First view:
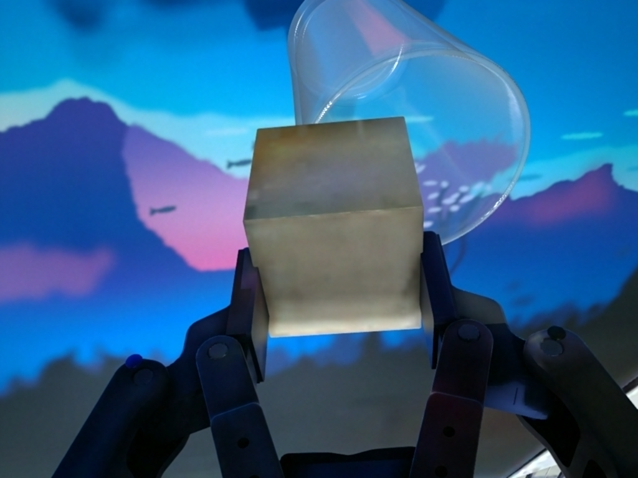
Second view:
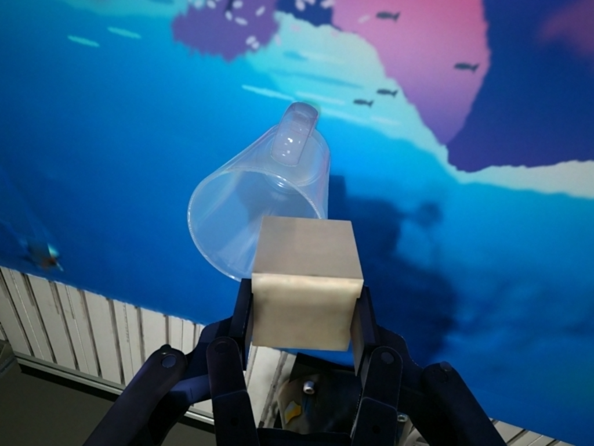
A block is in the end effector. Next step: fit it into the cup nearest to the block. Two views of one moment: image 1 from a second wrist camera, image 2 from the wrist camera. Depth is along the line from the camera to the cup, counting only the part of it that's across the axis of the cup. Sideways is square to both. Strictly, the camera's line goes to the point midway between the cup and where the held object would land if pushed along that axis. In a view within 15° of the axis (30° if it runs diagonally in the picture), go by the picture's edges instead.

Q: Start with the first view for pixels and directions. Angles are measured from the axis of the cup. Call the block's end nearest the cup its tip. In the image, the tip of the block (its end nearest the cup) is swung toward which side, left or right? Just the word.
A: right
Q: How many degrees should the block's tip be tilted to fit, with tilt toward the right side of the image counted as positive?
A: -10°
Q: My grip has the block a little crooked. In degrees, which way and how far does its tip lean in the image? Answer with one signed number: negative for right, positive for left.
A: -10°
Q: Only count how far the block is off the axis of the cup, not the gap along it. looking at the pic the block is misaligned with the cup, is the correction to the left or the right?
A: to the right
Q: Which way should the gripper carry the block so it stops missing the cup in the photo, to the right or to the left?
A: It should carry it to the right.
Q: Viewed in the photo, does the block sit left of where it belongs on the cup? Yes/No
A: Yes
